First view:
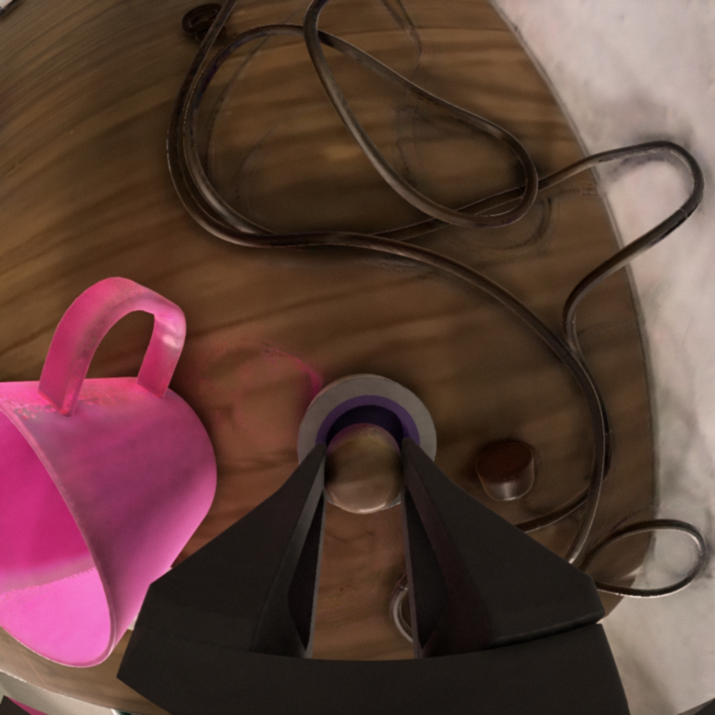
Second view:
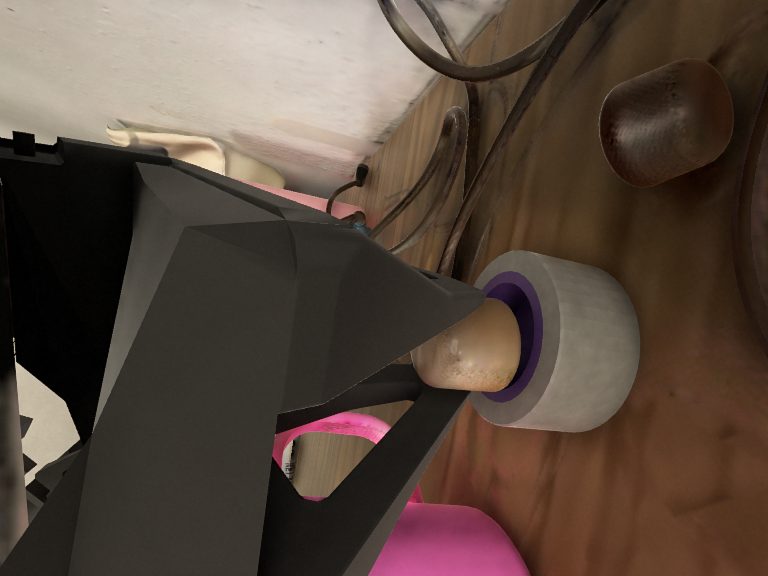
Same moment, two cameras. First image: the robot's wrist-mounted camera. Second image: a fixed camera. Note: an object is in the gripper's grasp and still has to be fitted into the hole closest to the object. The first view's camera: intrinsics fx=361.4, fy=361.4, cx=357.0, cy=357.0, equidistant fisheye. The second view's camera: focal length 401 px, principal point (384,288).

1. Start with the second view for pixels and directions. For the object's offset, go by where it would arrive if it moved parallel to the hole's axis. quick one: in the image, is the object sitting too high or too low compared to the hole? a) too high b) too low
b
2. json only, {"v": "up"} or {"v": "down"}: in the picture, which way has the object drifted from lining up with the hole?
{"v": "down"}
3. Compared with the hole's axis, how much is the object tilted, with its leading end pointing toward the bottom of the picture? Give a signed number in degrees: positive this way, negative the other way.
-4
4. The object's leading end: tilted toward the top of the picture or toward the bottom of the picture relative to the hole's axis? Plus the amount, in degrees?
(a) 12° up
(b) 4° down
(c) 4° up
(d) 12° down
c
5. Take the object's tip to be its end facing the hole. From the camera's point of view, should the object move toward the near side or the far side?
Toward the far side.
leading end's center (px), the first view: (362,458)
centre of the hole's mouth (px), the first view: (367,448)
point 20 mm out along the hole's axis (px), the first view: (373,464)
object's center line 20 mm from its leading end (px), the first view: (363,479)
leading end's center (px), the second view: (495,344)
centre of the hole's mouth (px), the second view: (499,334)
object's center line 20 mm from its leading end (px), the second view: (431,340)
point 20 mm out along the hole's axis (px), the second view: (437,325)
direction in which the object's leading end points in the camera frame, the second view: [0.95, 0.10, 0.30]
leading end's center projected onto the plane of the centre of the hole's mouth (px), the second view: (502,345)
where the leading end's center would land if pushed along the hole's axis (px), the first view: (362,456)
